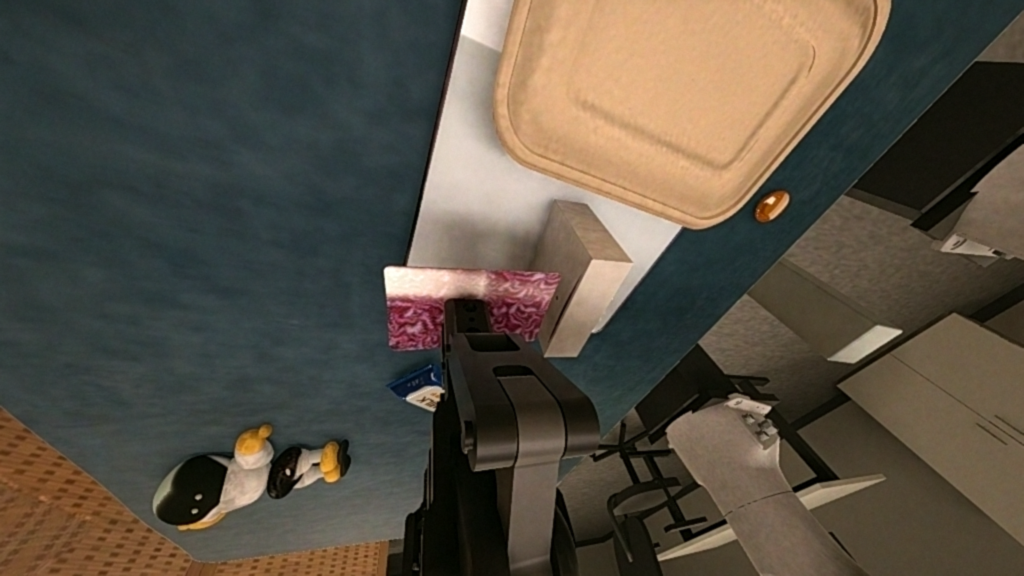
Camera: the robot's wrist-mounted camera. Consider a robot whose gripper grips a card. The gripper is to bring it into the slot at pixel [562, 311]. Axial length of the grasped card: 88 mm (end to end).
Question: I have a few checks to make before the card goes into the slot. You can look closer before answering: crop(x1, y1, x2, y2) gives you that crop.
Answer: crop(370, 170, 690, 490)
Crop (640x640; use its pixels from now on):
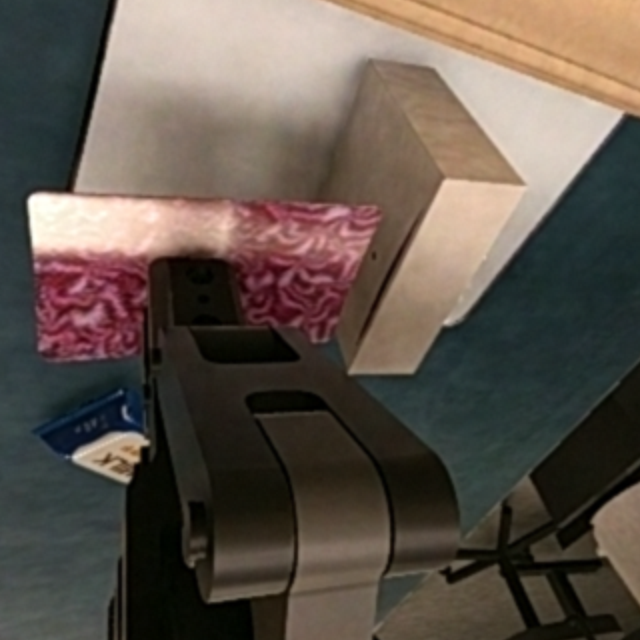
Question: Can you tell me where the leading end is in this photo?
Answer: [354, 279]
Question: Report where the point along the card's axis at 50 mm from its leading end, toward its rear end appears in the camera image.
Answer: [184, 280]
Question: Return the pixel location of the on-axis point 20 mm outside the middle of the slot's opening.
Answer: [329, 280]
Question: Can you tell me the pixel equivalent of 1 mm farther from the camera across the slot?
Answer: 1.3
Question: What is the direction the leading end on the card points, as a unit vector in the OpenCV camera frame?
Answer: [0.96, 0.02, 0.29]
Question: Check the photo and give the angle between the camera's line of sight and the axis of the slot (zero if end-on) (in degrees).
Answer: 63°
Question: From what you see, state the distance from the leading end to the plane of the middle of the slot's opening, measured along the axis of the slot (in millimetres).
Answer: 19.8 mm
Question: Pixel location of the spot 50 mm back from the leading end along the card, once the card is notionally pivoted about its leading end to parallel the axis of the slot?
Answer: [184, 273]
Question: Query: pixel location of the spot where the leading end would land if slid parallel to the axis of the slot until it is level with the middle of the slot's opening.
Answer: [414, 281]
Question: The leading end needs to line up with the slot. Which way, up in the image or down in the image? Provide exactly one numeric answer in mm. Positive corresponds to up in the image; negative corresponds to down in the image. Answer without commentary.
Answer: -0.6
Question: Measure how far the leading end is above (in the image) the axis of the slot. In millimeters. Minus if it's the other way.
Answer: 0.6
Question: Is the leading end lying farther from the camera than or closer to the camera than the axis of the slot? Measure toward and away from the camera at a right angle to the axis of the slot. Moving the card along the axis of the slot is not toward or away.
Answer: closer
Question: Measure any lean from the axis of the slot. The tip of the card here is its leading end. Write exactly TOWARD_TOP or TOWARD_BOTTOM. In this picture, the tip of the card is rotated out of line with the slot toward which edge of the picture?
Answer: TOWARD_TOP
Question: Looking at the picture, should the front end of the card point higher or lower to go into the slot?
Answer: lower
